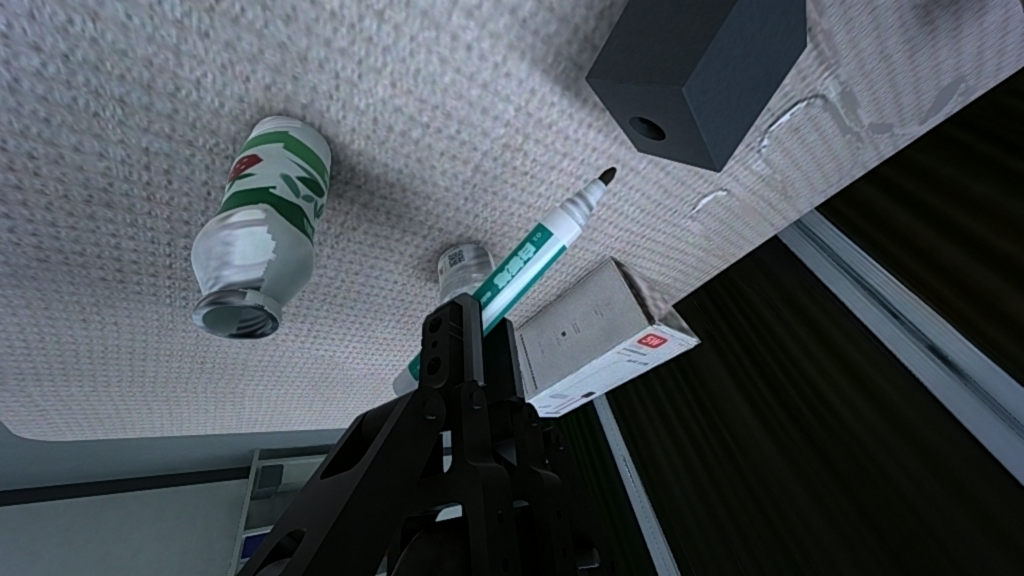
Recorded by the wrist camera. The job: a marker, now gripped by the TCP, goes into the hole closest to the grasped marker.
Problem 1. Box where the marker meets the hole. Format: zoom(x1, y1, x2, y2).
zoom(510, 60, 810, 360)
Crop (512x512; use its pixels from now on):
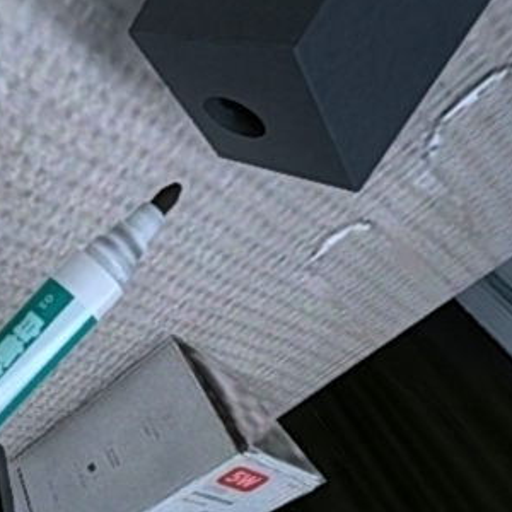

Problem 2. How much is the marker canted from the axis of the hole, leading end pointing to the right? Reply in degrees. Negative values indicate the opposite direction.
12

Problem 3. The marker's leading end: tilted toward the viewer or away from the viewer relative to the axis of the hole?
away

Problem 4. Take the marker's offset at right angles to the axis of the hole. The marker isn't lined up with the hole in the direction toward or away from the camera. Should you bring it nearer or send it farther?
Farther

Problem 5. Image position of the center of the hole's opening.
(233, 117)

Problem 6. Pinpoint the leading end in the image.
(179, 184)

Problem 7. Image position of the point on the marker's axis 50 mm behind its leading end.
(32, 343)

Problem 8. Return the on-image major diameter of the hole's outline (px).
69 px

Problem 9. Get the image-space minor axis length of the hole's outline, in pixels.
29 px

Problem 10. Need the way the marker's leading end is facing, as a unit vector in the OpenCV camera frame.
[0.68, -0.73, -0.11]

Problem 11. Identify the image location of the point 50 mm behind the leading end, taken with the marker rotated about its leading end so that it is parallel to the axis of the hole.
(66, 367)

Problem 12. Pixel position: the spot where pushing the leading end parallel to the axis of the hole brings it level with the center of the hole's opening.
(232, 99)
